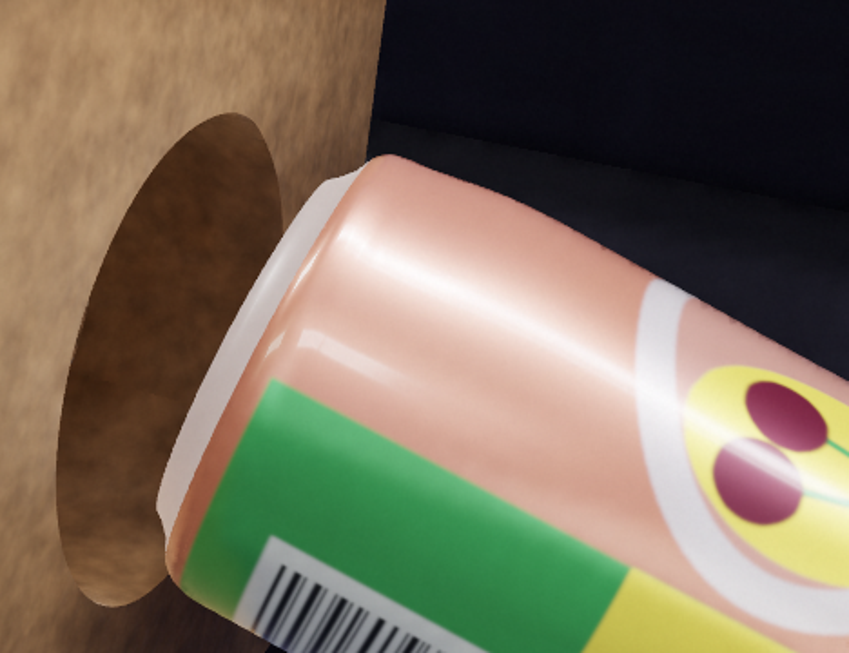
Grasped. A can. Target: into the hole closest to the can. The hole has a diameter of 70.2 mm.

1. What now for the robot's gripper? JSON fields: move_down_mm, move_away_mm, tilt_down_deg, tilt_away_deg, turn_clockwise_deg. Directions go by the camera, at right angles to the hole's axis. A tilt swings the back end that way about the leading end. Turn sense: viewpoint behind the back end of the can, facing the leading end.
{"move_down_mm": 4.3, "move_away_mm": 1.7, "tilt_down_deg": -13, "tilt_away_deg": -13, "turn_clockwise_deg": 0}
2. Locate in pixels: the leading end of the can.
[247, 344]
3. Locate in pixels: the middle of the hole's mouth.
[187, 360]
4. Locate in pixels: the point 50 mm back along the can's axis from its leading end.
[577, 519]
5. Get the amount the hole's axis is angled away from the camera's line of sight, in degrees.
68.3 degrees
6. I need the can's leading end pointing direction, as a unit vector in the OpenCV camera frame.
[-0.88, -0.46, 0.11]
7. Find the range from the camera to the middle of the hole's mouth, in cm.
18.2 cm
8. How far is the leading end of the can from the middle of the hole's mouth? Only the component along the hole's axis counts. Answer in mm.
8.7 mm
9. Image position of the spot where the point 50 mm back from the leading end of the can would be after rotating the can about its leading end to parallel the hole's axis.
[613, 439]
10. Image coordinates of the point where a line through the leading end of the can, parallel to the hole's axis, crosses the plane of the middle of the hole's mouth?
[190, 330]
